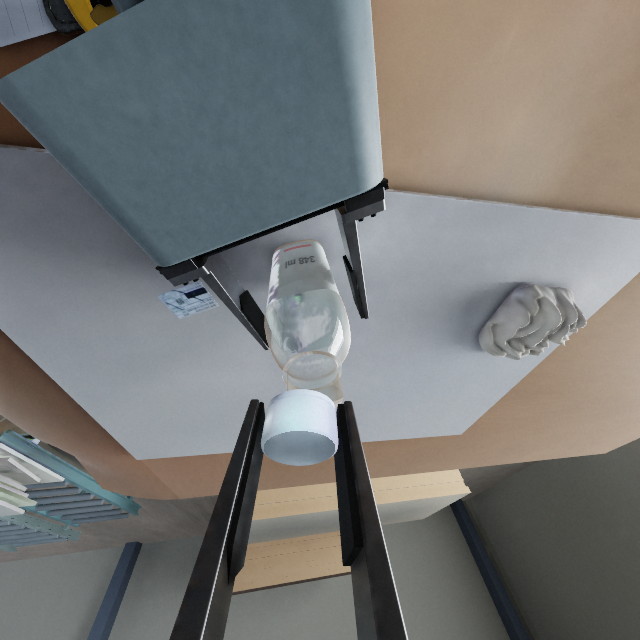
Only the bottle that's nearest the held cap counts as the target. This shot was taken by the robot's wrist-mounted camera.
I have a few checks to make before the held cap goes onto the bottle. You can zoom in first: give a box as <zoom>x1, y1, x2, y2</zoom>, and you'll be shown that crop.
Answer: <zoom>210, 320, 390, 500</zoom>
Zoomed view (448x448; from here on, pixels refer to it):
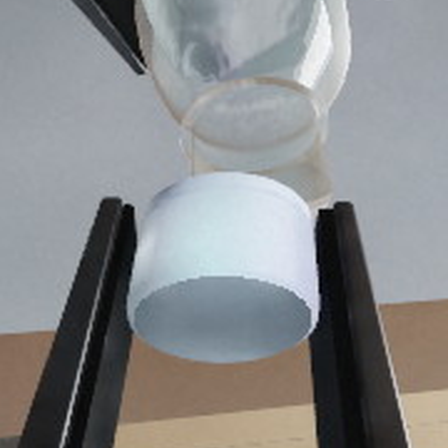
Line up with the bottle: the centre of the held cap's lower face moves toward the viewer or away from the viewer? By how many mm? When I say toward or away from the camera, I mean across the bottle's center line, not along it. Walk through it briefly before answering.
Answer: Leading end at (228, 225), bottle at (263, 200)
Gap along the axis ≈ 5.7 mm
Pushed straight on, it lands at (227, 202)
Its miss has a component of 2.2 px toward the viewer
Scale that way ≈ 2.36 px/mm
Offset = 2.2 / 2.36 = 0.9 mm
=> Away, 0.9 mm
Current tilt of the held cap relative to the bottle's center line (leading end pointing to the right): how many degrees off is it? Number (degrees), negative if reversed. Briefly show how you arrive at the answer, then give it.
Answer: Leading end at (228, 225)
20 mm back along its center line: (223, 320)
If it were straight, that would be at (233, 323)
The difference has a component of 9.6 px to the left
At about 5.22 px/mm, that's 9.6 / 5.22 = 1.8 mm
Its back end leans asin(1.8 / 20) = 5° that way, so its leading end points to the right
=> 5
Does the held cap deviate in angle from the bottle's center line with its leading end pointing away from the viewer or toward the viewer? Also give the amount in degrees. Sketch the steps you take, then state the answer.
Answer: Leading end at (228, 225)
20 mm back along its center line: (223, 320)
If it were straight, that would be at (233, 323)
The difference has a component of 3.1 px toward the viewer
At about 2.13 px/mm, that's 3.1 / 2.13 = 1.5 mm
Its back end leans asin(1.5 / 20) = 4° that way, so its leading end points away from the viewer
=> Away, 4°
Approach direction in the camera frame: [-0.12, -0.62, 0.77]
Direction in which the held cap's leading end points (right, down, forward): [-0.02, -0.57, 0.82]
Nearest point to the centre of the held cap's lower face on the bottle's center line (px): (265, 223)
